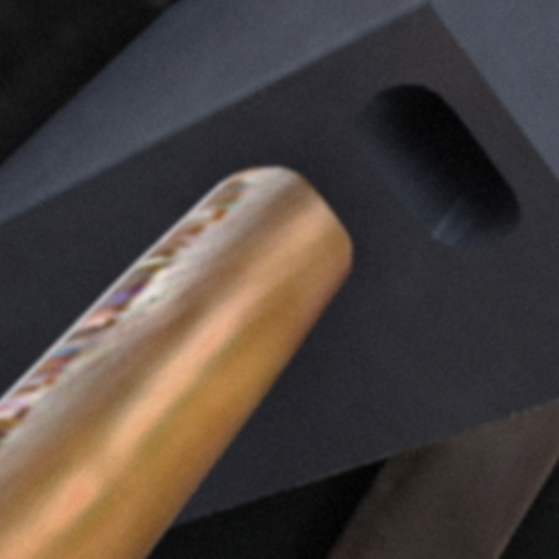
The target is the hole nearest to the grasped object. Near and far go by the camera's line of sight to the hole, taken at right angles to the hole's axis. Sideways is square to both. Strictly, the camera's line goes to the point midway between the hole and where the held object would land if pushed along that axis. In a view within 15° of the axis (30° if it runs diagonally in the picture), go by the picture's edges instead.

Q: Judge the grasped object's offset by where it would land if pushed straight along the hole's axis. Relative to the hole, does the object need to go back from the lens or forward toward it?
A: Forward toward the lens, 3.6 mm.

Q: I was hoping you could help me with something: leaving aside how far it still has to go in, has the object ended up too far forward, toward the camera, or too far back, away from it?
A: back

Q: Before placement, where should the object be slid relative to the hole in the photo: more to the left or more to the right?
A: It should be slid more to the right.
